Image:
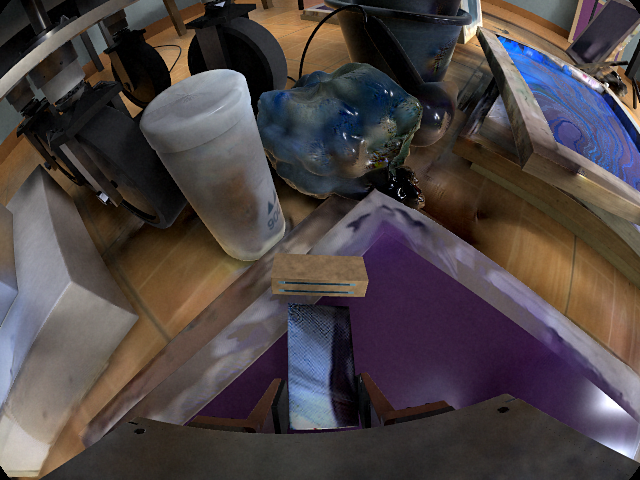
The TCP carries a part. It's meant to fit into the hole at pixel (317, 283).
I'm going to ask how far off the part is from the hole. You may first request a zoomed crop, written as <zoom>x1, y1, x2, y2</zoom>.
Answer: <zoom>190, 220, 450, 480</zoom>
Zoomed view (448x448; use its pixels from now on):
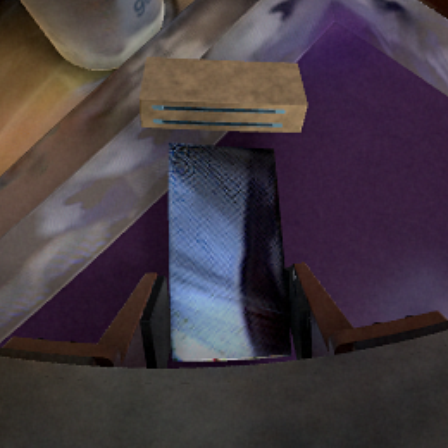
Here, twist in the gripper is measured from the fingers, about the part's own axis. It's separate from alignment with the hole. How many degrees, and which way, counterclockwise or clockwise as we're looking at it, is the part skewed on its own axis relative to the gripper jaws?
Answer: 11 degrees clockwise
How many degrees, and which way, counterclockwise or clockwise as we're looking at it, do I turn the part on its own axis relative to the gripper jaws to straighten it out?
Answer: 11 degrees counterclockwise
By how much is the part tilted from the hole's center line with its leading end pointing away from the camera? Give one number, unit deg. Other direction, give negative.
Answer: -12
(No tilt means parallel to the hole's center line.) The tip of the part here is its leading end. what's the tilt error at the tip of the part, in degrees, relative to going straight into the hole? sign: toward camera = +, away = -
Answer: +12°
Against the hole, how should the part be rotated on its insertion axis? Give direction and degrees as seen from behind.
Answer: Anticlockwise 4°
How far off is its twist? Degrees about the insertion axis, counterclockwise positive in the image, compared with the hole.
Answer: -4
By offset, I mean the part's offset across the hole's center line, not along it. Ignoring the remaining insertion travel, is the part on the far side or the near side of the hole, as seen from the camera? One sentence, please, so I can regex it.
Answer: It is on the far side.
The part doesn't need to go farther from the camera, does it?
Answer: No, it doesn't.
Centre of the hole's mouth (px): (219, 110)
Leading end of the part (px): (221, 145)
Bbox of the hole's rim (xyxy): [162, 106, 275, 113]
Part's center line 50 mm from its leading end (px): (228, 261)
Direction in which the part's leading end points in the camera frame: [-0.05, -0.71, 0.70]
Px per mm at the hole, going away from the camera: 1.9
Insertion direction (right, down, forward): [-0.03, -0.55, 0.83]
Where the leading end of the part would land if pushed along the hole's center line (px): (221, 139)
